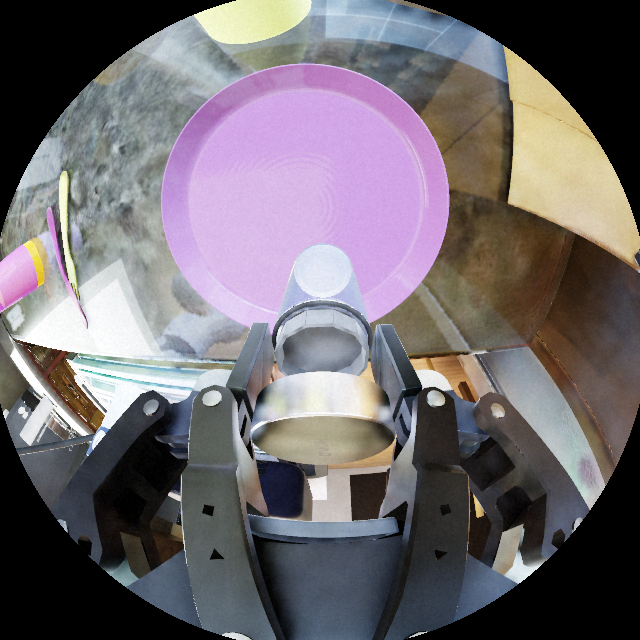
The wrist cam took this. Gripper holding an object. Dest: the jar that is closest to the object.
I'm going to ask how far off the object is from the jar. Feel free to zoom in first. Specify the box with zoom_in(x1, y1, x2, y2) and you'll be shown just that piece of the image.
zoom_in(190, 260, 410, 480)
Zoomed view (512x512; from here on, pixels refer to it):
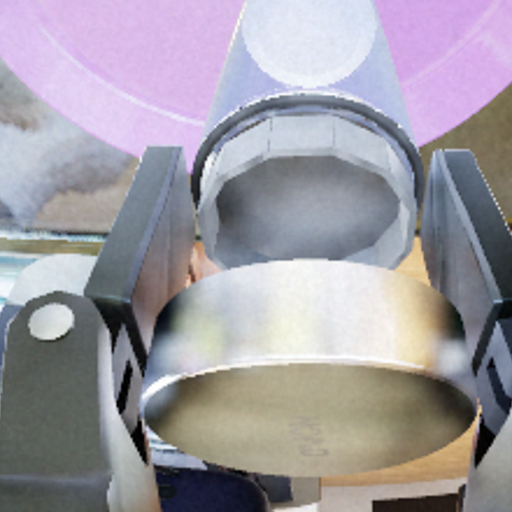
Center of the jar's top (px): (307, 236)
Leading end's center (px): (309, 353)
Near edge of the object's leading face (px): (310, 258)
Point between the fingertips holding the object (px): (309, 183)
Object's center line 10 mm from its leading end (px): (309, 418)
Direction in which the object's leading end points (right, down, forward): [0.01, -0.62, 0.78]
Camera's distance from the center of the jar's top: 9.0 cm
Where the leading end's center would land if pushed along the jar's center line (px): (309, 239)
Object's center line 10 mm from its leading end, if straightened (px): (308, 416)
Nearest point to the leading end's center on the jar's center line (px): (306, 350)
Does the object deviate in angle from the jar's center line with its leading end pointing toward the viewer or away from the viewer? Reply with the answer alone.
Toward
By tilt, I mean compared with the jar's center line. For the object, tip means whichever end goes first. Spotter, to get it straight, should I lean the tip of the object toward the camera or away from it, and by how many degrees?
Away from the camera, 3°
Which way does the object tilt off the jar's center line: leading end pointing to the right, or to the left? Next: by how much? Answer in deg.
0°
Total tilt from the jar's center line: 3°
